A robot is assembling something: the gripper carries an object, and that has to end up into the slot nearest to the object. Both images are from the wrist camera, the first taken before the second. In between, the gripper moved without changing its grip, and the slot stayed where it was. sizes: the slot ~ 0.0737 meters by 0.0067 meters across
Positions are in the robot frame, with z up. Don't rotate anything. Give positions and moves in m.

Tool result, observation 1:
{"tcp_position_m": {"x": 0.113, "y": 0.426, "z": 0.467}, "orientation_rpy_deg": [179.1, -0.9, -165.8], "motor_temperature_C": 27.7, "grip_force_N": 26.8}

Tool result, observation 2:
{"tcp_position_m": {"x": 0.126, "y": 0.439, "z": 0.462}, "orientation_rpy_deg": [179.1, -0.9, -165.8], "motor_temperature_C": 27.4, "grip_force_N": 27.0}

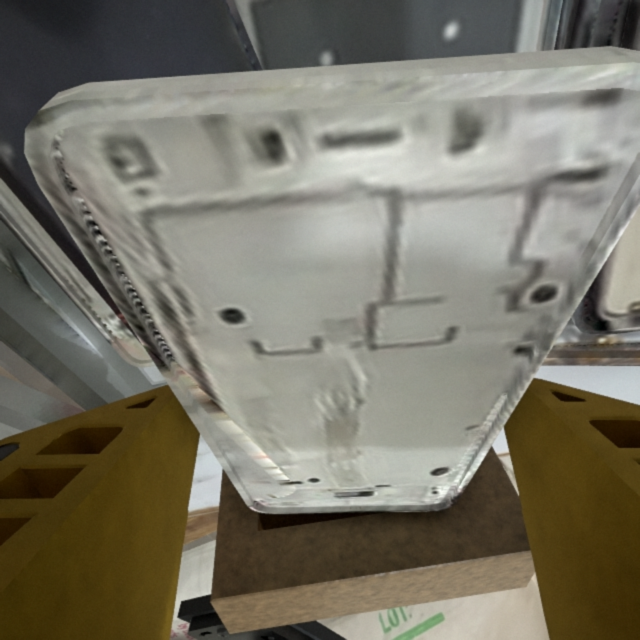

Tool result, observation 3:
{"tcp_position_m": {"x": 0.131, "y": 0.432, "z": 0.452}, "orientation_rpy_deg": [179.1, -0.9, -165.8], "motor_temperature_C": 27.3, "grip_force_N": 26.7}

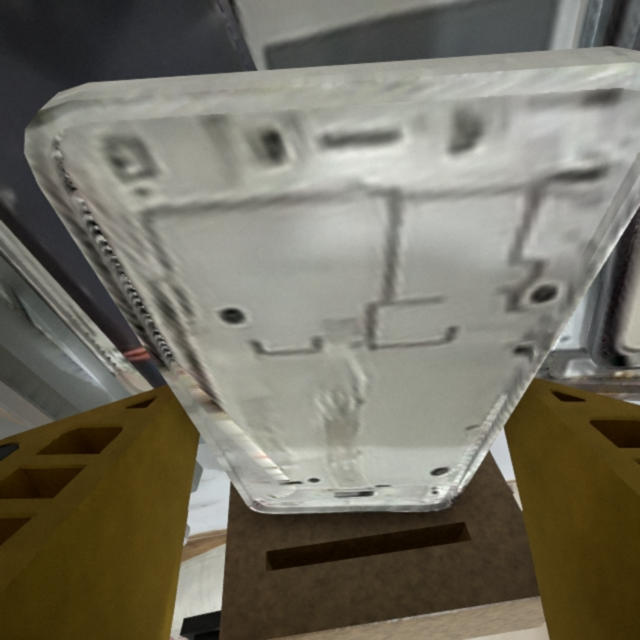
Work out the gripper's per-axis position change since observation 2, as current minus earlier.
{"x": 0.005, "y": -0.007, "z": -0.010}
